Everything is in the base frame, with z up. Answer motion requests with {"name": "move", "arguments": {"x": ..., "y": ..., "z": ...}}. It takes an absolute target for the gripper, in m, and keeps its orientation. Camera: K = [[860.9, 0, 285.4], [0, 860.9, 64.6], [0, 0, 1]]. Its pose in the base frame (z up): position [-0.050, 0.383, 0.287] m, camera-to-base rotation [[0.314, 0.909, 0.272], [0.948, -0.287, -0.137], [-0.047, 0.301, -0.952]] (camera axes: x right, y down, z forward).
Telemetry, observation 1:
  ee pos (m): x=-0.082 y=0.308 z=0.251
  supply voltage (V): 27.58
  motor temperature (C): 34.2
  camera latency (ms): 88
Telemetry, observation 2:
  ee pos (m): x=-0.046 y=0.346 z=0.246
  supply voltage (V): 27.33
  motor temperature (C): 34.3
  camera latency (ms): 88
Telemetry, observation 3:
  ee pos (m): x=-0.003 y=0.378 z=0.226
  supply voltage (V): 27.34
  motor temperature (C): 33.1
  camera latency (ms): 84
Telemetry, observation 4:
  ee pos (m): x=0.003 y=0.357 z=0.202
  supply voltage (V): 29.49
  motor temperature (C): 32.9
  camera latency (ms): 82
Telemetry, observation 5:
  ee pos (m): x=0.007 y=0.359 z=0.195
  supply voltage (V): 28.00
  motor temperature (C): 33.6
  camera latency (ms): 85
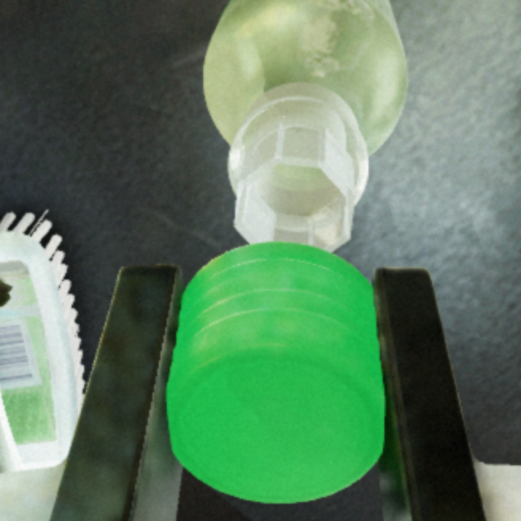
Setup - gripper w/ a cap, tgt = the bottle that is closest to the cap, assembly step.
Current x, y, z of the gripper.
x=0.007 y=0.359 z=0.195
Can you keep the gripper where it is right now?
{"name": "move", "arguments": {"x": 0.007, "y": 0.359, "z": 0.195}}
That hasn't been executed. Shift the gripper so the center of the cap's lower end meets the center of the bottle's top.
{"name": "move", "arguments": {"x": 0.009, "y": 0.359, "z": 0.164}}
